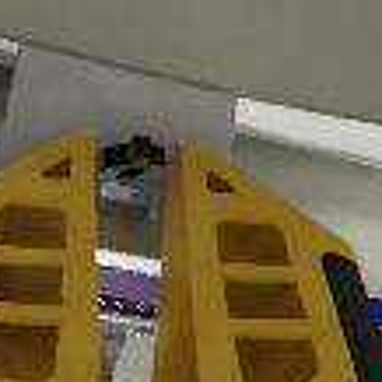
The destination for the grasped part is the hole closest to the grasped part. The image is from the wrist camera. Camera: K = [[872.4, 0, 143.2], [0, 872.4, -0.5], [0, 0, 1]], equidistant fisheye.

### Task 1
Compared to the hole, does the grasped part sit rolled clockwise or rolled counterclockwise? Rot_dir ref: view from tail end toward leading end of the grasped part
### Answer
Counterclockwise
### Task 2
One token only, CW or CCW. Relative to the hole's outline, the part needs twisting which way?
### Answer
CW
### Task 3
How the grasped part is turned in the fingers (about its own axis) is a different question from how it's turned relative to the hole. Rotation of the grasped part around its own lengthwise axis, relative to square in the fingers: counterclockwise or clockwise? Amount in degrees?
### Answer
Counterclockwise, 7 deg
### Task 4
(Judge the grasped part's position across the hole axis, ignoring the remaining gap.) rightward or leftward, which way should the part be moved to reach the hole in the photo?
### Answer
rightward
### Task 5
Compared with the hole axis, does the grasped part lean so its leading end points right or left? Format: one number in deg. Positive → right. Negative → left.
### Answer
0
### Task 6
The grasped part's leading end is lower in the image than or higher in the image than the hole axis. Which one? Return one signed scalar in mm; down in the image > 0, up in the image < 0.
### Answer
-3
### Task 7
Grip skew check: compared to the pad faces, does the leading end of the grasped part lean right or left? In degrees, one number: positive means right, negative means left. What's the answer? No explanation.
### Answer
-4
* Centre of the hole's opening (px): [130, 201]
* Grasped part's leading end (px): [120, 176]
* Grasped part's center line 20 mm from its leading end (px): [138, 151]
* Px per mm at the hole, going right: 5.0
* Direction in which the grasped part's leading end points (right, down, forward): [-0.18, 0.40, 0.90]
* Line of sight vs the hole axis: 14 deg
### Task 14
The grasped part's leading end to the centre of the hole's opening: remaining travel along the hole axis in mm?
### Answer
Can't tell exactly when looking along the axis: about 0 to 17 mm. A side view would settle it.
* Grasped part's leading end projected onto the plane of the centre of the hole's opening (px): [113, 185]
